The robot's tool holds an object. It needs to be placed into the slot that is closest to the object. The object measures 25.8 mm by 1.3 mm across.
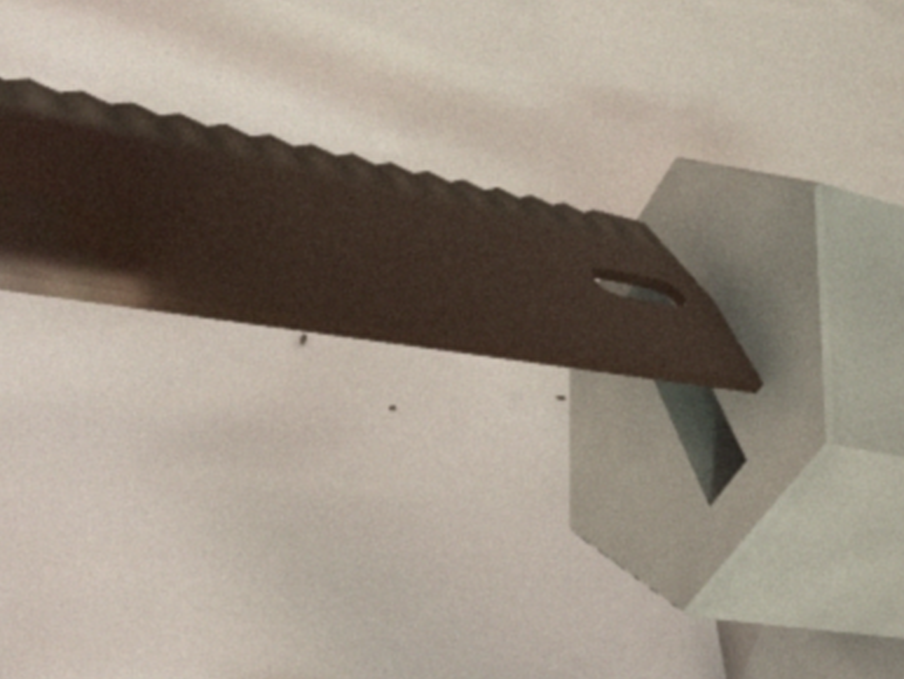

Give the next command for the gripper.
Tilt the object's tail end 2° up in the image and 10° away from the camera, pivoting on its leading end. Turn it 3° clockwise, as seen from its tail end. Shift the object 7.8 mm down in the image and 5.1 mm away from the camera. Then guide it straight in.

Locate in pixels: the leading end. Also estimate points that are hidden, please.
x=711, y=306

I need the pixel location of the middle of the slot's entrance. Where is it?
x=678, y=376

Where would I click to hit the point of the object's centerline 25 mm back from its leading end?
x=520, y=270

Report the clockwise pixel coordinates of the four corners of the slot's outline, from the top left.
x=650, y=258, x=747, y=460, x=709, y=507, x=620, y=305

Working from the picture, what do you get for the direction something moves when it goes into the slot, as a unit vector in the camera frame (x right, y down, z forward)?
[0.88, 0.12, 0.45]

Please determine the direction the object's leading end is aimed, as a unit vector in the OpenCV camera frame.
[0.81, 0.04, 0.59]

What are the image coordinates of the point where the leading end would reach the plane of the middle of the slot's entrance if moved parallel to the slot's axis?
x=723, y=309

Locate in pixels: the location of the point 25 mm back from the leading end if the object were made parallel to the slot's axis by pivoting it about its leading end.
x=498, y=257

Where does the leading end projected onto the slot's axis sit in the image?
x=666, y=374
